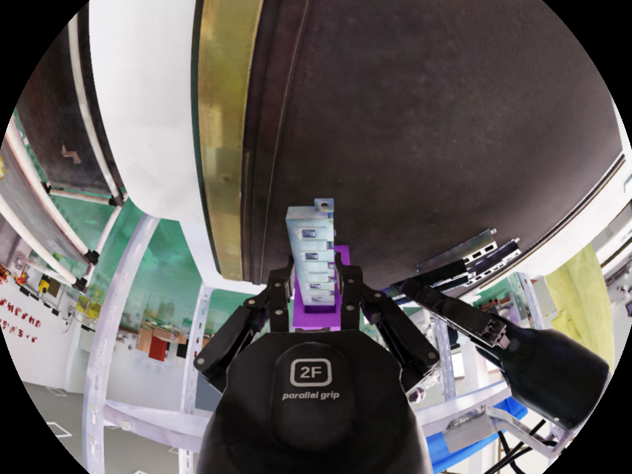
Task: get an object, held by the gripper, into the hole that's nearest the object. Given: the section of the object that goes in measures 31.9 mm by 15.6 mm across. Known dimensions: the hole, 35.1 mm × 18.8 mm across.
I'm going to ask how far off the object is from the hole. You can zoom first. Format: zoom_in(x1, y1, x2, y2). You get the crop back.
zoom_in(250, 210, 380, 340)
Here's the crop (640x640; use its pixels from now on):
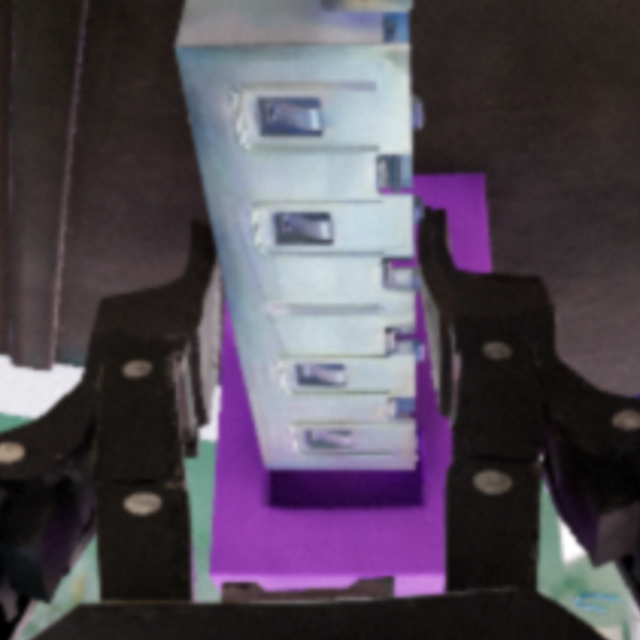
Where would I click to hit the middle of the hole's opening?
(343, 468)
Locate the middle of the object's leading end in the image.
(341, 443)
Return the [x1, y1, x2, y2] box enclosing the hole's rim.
[260, 426, 426, 509]
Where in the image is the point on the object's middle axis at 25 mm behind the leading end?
(336, 376)
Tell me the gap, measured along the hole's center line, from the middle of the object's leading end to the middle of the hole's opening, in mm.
6.0
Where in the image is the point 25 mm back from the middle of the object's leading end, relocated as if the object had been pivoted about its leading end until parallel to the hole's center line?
(337, 397)
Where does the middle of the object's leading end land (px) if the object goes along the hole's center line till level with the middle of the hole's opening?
(342, 453)
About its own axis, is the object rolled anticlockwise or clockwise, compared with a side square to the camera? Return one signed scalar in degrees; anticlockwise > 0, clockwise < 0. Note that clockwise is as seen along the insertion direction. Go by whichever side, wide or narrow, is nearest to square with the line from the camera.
-5
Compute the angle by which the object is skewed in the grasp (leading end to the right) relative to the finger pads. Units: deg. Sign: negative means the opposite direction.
-1
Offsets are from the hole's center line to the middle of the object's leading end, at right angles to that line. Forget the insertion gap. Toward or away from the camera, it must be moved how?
Toward the camera
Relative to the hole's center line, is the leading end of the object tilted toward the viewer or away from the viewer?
toward
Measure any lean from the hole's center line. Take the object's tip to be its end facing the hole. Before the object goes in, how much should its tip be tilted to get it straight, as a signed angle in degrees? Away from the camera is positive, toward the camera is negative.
+11°
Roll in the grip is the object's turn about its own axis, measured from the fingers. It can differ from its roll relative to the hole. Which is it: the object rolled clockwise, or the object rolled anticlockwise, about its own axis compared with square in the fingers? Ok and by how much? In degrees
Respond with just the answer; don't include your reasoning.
3 degrees clockwise
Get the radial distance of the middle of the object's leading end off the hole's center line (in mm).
3.5
